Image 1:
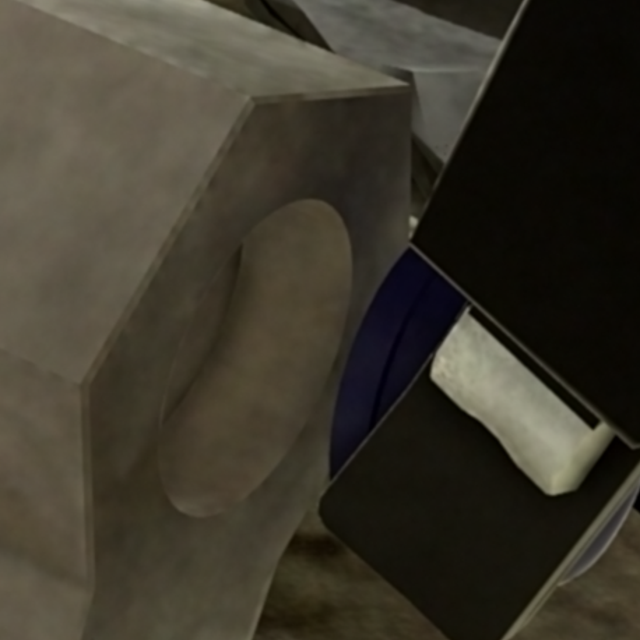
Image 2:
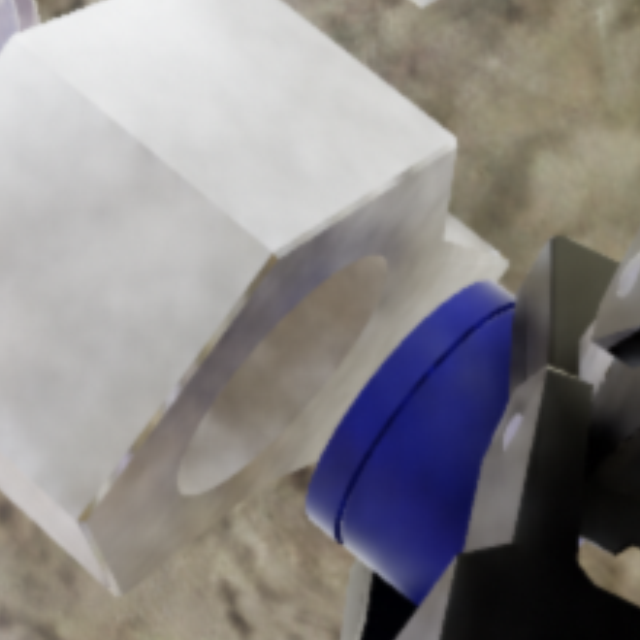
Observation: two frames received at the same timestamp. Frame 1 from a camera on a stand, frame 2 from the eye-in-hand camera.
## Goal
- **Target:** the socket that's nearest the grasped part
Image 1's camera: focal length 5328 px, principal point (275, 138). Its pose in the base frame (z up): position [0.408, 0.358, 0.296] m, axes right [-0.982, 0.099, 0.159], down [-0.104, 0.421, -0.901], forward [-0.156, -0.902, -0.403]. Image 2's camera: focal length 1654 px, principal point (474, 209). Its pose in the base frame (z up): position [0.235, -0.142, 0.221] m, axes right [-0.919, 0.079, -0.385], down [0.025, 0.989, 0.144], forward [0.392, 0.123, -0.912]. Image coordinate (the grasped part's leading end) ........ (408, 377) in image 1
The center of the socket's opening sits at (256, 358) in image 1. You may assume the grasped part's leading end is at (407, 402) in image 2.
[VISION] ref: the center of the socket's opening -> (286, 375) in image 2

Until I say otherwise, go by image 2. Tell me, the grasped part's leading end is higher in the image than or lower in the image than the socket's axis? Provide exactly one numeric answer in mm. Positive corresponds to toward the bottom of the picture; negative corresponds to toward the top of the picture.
-6

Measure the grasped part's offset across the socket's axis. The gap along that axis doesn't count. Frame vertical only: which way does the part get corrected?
Toward the bottom

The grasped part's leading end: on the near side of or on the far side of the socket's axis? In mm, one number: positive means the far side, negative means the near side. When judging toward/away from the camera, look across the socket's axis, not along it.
-4

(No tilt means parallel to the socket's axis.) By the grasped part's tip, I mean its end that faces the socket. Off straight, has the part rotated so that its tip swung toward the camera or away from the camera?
Away from the camera

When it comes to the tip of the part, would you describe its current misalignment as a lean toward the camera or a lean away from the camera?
Away

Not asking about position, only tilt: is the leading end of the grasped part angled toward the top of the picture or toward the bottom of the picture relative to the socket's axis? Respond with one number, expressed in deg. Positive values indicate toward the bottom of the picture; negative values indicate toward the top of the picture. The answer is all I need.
2

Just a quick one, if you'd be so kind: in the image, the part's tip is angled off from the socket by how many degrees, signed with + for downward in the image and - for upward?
+2°
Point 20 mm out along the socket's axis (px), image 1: (427, 434)
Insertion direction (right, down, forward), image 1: [-0.82, -0.35, 0.45]
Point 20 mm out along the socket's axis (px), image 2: (424, 493)
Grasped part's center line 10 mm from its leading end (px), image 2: (480, 459)
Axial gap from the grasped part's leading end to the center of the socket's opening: 13 mm
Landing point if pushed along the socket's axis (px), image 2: (316, 325)
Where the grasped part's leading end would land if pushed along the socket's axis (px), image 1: (299, 330)

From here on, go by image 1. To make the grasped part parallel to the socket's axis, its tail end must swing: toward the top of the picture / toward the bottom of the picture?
Down

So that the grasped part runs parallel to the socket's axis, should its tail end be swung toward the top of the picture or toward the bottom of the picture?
Down
